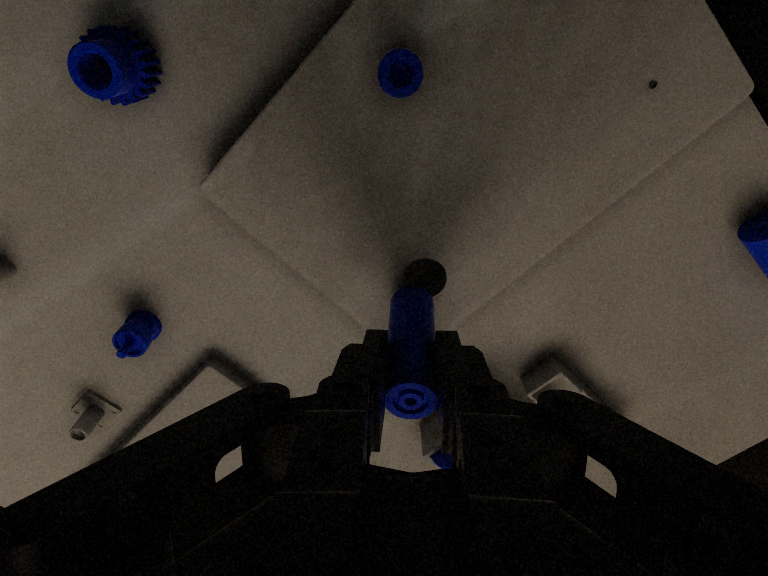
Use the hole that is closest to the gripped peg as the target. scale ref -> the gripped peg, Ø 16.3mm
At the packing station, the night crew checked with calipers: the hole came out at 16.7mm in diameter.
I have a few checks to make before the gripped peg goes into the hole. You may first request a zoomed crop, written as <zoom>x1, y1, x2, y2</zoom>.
<zoom>330, 180, 580, 430</zoom>
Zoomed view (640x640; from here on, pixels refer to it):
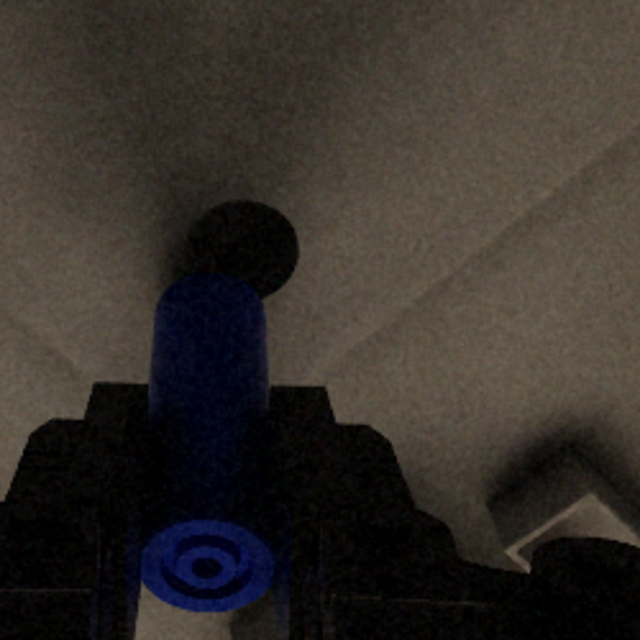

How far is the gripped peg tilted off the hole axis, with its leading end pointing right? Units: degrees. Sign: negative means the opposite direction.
+4

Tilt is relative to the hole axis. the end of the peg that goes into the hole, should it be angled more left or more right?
left

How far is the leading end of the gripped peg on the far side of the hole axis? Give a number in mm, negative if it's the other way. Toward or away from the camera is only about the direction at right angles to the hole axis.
+7.1

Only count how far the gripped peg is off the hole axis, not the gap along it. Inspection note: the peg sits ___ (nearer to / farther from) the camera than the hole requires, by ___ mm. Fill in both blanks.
Farther from, 7.1 mm

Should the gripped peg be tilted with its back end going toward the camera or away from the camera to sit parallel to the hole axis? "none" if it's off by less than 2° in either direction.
Toward

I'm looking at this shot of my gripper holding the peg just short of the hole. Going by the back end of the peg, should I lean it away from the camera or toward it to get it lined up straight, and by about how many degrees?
Toward the camera, 5°
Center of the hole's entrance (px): (241, 253)
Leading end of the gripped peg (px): (209, 316)
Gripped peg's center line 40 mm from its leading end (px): (207, 513)
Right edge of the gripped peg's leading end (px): (265, 312)
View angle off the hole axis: 28°
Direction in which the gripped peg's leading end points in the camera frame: [0.05, -0.56, 0.82]
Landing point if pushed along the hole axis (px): (208, 298)
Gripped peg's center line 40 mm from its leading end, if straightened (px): (226, 489)
